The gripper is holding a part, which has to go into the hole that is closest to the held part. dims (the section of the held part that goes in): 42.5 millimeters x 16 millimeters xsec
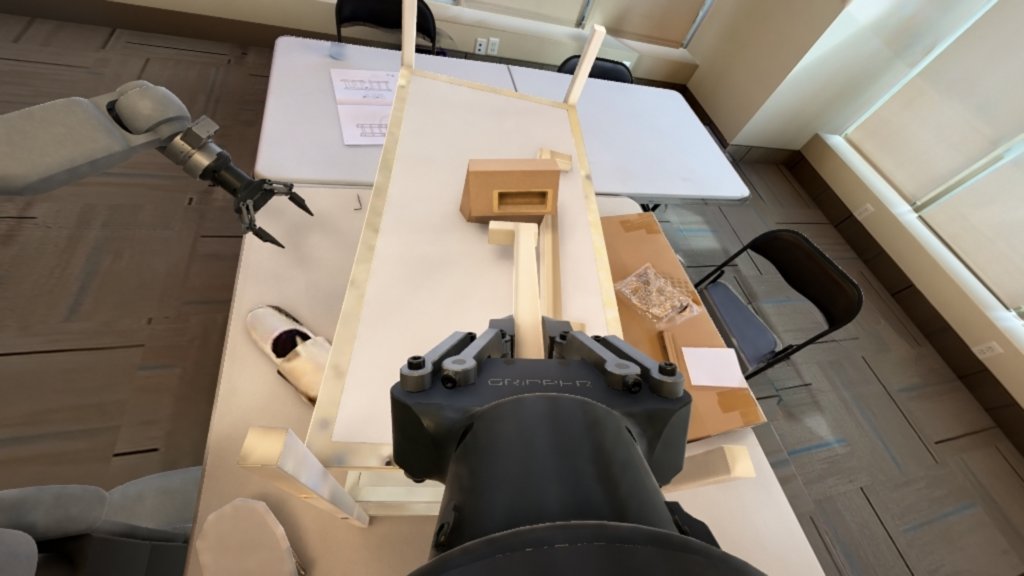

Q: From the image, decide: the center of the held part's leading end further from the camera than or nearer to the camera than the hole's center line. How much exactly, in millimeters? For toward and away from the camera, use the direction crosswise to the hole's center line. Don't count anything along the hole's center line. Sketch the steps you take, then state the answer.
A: Leading end at (513,229), hole at (522,201)
Gap along the axis ≈ 14.7 mm
Pushed straight in, it lands at (511,222)
Its miss has a component of 19.0 px further from the camera
Scale that way ≈ 1.0 px/mm
Offset = 19.0 / 1.0 = 19.0 mm
=> 19.0 mm further
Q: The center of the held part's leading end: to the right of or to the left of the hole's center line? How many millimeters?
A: 13.3 mm left
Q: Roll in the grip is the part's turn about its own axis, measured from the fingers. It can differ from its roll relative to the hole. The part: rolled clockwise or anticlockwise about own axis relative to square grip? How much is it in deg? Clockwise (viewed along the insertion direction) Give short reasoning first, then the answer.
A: Across its leading end, its midline runs from (489,228) to (536,231)
Square in the fingers, that would run from (489,229) to (536,230)
So it's rolled about 2° clockwise
=> 2 deg clockwise
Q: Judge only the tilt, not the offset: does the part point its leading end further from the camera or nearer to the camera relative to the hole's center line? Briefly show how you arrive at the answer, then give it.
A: If it were straight, the part would be seen about 28° from end-on
It's seen about 24° from end-on
Its rear end leans 28 - 24 = 4° nearer to the camera, so its leading end points further from the camera
=> Further
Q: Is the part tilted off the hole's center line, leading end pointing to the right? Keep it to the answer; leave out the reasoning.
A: Yes
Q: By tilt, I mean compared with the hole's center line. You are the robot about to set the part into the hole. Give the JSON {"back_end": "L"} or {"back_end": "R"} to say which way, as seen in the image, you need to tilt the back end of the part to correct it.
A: {"back_end": "R"}
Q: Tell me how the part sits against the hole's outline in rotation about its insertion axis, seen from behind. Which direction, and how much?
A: Clockwise, 3 degrees
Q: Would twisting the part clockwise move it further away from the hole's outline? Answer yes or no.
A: Yes
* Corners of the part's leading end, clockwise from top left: (489,220), (537,223), (535,239), (489,236)
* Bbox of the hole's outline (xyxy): [497, 191, 548, 210]
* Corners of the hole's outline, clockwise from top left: (497,191), (548,191), (546,210), (498,210)
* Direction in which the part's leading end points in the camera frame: [0.01, -0.54, 0.84]
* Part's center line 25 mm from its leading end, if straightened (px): (515,243)
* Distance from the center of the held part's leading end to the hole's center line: 23.1 mm
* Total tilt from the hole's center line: 6 deg
